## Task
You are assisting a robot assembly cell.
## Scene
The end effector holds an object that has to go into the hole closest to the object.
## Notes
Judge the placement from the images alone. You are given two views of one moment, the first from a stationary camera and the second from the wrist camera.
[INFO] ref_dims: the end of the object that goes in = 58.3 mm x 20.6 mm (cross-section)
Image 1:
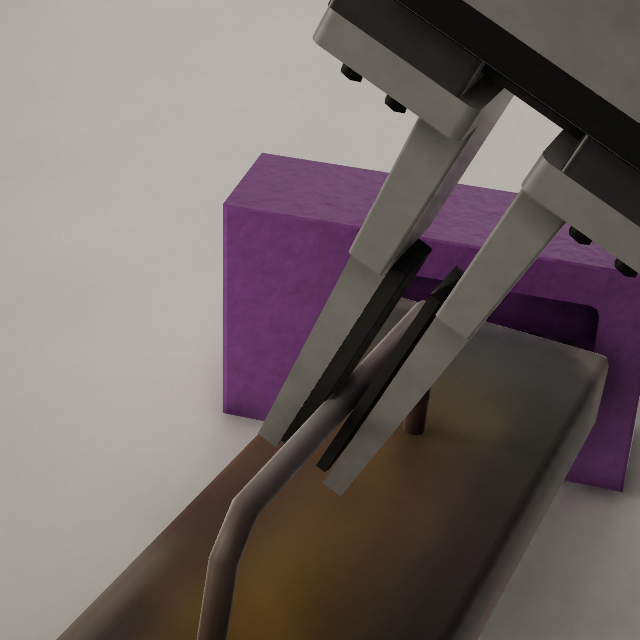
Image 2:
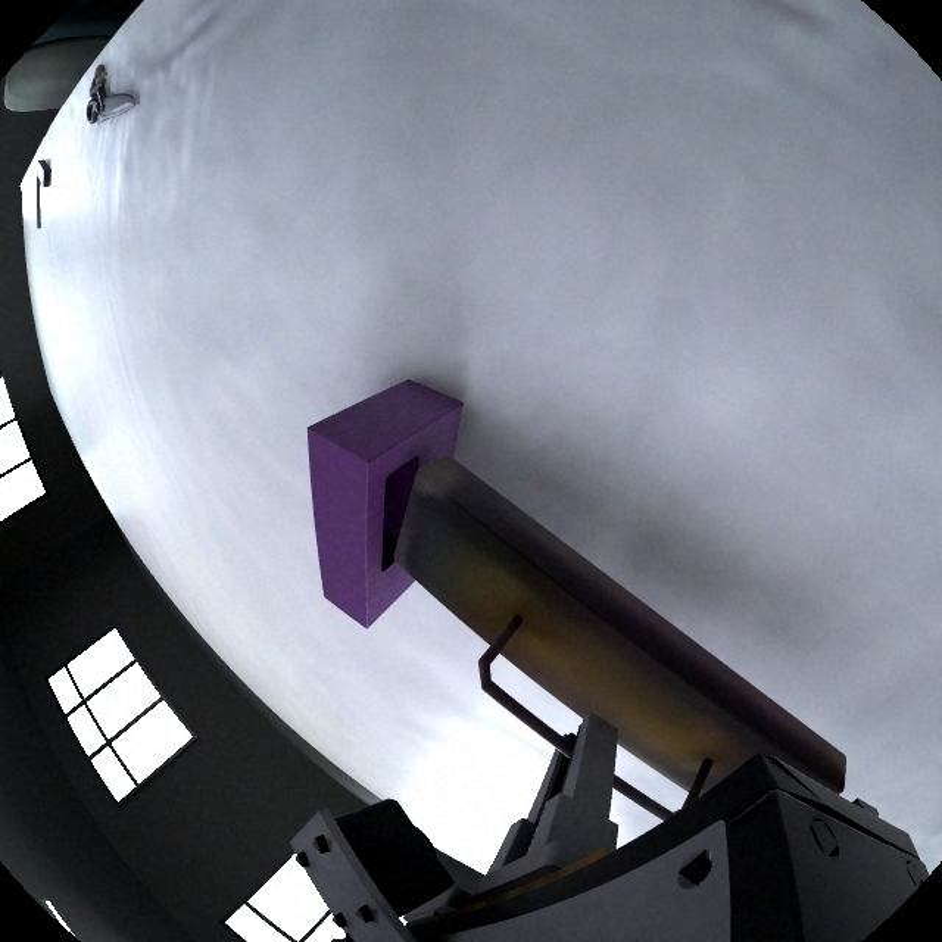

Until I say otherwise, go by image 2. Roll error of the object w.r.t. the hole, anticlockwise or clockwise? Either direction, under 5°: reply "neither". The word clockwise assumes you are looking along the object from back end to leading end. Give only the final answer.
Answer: neither
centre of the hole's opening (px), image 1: [477, 325]
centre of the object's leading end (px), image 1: [493, 357]
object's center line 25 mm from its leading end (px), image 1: [464, 396]
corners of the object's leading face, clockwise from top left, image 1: [394, 293], [611, 354], [594, 423], [383, 360]
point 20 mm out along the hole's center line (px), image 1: [461, 365]
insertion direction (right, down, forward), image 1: [0.28, -0.50, 0.82]
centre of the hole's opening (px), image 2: [398, 517]
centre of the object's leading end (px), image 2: [417, 509]
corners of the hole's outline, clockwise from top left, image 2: [385, 476], [420, 453], [409, 548], [381, 574]
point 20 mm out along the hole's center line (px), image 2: [434, 538]
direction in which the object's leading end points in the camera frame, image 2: [-0.75, -0.56, 0.35]
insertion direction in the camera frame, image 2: [-0.84, -0.42, 0.33]
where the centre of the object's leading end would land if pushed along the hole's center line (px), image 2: [406, 502]
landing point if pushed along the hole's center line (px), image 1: [498, 344]
